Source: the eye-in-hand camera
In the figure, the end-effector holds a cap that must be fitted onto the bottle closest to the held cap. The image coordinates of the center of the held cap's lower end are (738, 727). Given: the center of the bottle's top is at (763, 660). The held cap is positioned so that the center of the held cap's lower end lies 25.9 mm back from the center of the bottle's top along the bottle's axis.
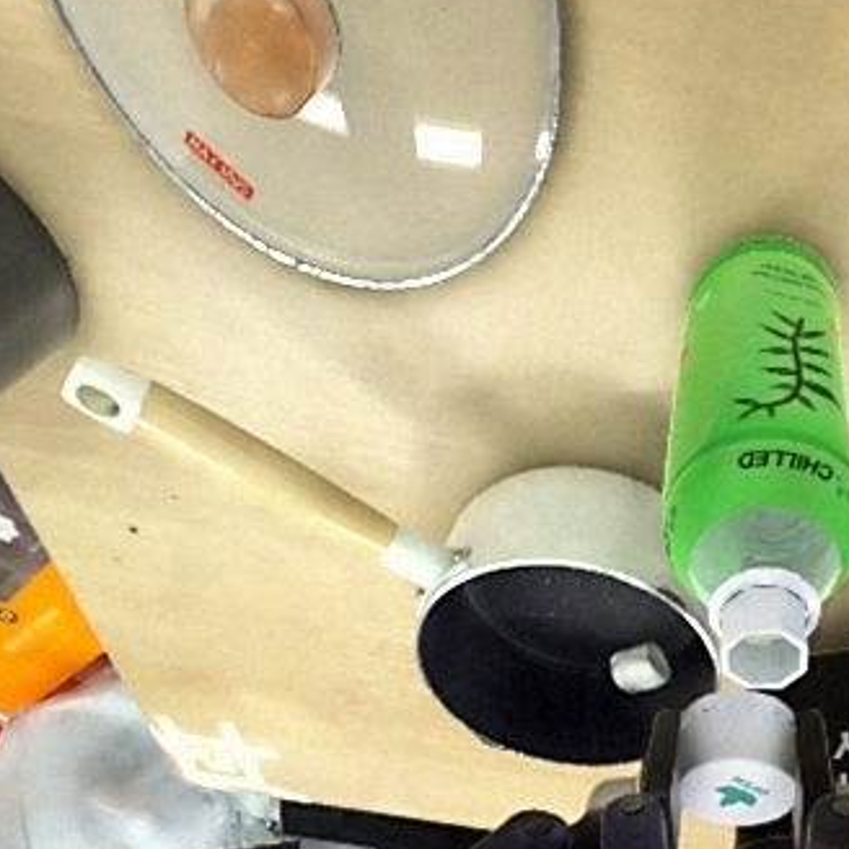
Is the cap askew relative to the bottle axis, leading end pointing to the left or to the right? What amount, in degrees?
0 degrees
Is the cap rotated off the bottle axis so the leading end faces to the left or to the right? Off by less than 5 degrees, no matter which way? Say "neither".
neither
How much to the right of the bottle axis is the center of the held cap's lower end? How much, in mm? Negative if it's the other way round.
-7
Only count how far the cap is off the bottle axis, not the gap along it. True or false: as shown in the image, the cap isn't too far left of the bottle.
False
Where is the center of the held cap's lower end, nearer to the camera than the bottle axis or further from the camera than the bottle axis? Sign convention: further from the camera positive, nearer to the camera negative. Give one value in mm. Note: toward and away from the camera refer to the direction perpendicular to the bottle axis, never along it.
-3
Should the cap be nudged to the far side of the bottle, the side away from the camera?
Yes
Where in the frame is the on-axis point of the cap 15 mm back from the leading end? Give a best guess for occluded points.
(737, 776)
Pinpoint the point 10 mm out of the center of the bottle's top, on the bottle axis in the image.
(764, 687)
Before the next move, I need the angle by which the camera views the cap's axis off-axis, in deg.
52
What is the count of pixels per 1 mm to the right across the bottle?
3.6
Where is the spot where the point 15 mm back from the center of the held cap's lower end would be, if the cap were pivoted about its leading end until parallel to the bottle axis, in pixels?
(737, 775)
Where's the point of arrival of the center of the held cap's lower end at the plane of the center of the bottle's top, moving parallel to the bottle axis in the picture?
(739, 653)
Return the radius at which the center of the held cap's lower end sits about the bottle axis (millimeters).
7
